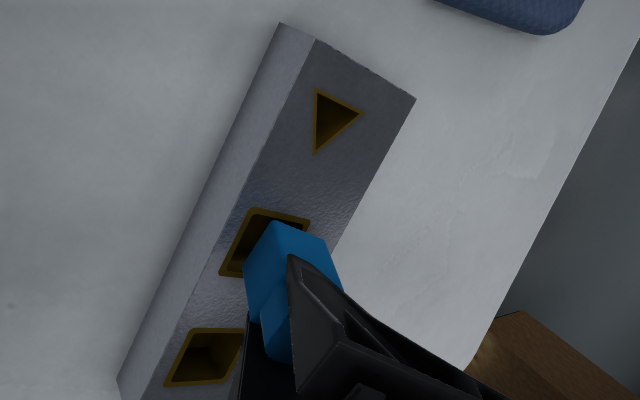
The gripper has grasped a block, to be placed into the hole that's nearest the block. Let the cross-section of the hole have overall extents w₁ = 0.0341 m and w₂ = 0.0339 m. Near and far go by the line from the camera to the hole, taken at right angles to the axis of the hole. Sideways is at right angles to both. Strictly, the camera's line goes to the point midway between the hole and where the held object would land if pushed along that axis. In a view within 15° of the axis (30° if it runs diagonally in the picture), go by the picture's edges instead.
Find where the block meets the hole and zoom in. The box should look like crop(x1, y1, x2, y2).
crop(180, 180, 340, 340)
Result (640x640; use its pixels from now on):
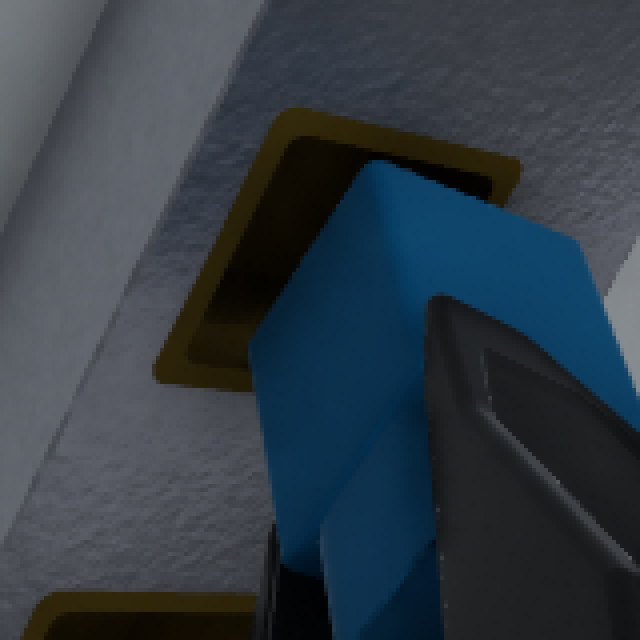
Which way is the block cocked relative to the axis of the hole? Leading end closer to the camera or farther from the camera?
Farther
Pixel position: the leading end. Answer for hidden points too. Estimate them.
(415, 297)
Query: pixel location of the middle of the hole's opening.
(344, 267)
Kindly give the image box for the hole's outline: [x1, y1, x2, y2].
[179, 132, 499, 386]
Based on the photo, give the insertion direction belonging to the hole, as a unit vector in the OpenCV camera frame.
[-0.53, -0.47, 0.71]
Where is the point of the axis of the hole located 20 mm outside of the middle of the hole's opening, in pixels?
(416, 355)
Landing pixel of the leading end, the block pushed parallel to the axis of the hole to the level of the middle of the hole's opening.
(377, 252)
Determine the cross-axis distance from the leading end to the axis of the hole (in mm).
4.9
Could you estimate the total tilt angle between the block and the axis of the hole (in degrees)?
19
